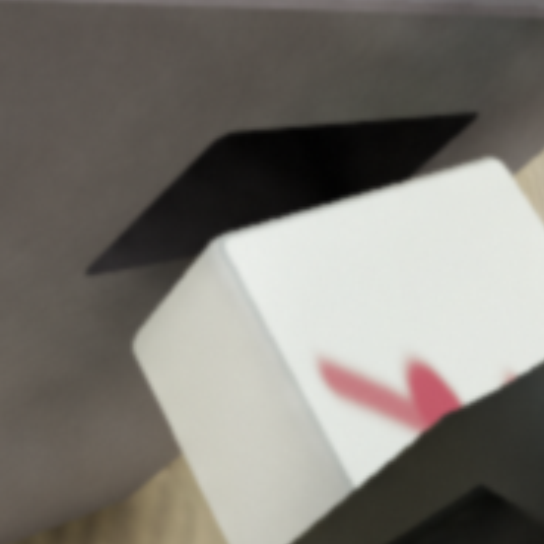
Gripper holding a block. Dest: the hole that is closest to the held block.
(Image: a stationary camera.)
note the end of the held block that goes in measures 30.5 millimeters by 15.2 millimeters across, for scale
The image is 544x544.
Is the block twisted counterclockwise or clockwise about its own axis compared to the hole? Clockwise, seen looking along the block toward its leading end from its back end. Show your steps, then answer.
Across its leading end, its midline runs from (161, 291) to (441, 190)
Matched to the hole, that would run from (185, 265) to (418, 212)
So it's rolled about 13° counterclockwise
So: counterclockwise
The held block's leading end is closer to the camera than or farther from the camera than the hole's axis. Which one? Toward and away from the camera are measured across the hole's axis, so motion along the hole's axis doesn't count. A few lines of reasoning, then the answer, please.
Leading end at (315, 235), hole at (299, 187)
Gap along the axis ≈ 2.9 mm
Pushed straight in, it lands at (297, 204)
Its miss has a component of 13.6 px farther from the camera
Scale that way ≈ 3.89 px/mm
Offset = 13.6 / 3.89 = 3.5 mm
So: farther
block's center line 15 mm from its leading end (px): (421, 407)
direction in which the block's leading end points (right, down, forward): [-0.52, -0.77, 0.36]
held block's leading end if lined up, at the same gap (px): (318, 219)
